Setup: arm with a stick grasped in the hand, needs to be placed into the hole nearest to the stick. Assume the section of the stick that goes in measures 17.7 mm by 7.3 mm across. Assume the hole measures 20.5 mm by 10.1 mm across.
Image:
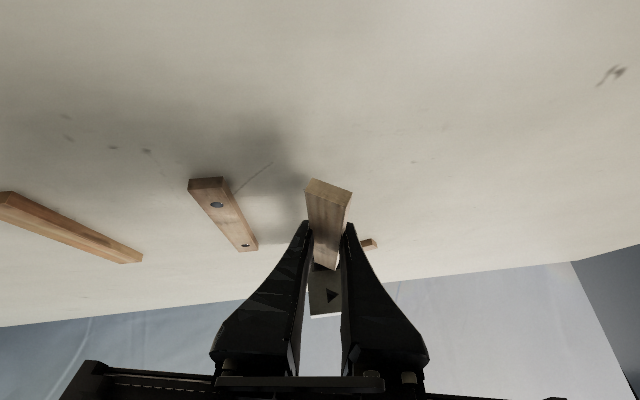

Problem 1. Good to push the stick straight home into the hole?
Not yet. Roll the stick 31° counterclockwise, as seen from its rear end. Then push it straight in.

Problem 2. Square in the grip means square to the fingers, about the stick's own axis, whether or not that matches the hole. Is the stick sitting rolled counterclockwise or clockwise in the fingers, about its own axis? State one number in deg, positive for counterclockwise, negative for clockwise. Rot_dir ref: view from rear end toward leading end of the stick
-21
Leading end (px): [326, 262]
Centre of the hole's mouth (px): [326, 262]
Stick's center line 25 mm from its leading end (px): [326, 253]
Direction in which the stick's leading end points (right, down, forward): [0.01, 0.47, 0.88]

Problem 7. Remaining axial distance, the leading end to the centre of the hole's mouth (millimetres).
Unclear from nearly end-on: probably 0 to 16 mm. A look from the side would settle it.
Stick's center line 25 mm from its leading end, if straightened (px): [327, 253]
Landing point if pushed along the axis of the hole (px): [326, 262]
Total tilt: 1°
